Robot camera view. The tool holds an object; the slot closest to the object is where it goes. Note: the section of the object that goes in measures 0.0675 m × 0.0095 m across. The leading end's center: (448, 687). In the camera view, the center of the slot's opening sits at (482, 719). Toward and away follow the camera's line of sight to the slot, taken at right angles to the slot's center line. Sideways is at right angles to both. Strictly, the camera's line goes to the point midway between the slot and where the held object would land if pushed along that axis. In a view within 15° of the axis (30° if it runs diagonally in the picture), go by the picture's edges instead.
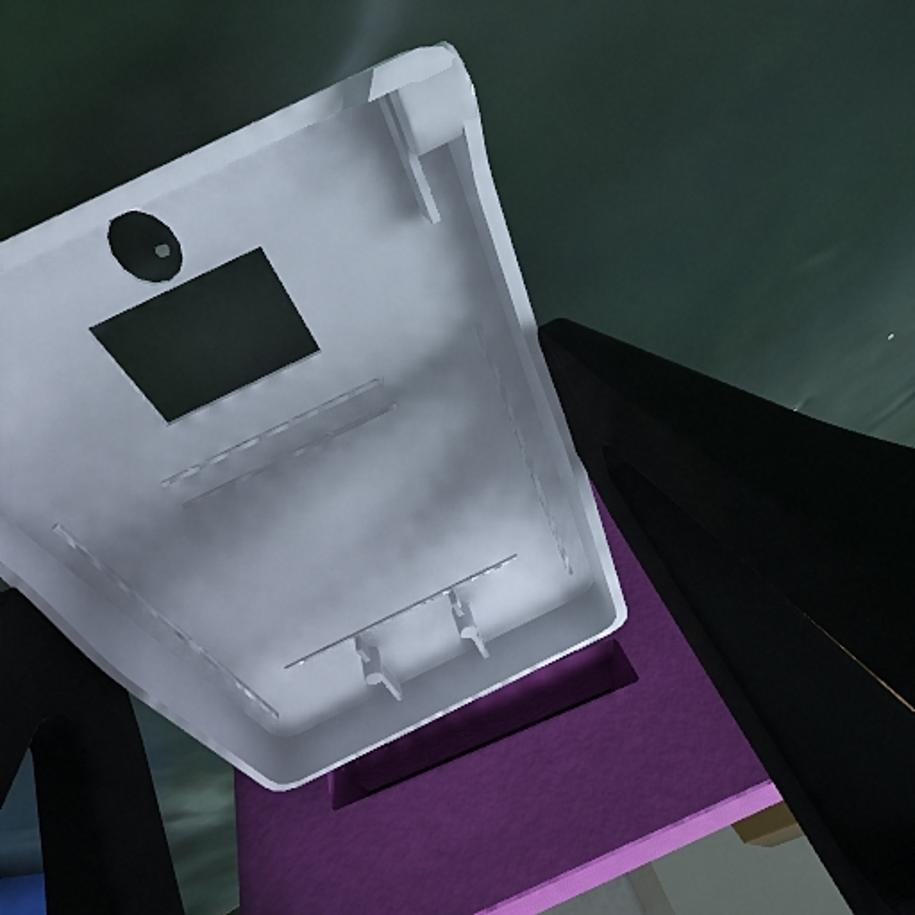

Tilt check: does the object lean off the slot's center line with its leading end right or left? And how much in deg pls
Right, 6°
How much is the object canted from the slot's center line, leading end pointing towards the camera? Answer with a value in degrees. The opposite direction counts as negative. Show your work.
Leading end at (448, 687)
50 mm back along its center line: (307, 493)
If it were straight, that would be at (367, 528)
The difference has a component of 65.1 px farther from the camera
At about 6.18 px/mm, that's 65.1 / 6.18 = 10.5 mm
Its tail end leans asin(10.5 / 50) = 12° that way, so its leading end points closer to the camera
Final answer: 12
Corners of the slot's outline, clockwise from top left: (324, 759), (615, 637), (640, 680), (332, 811)
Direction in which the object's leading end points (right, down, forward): [0.35, 0.73, 0.59]
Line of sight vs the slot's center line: 19°
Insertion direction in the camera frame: [0.17, 0.66, 0.73]
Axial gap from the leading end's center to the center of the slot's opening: 24.6 mm
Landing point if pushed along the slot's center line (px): (470, 729)
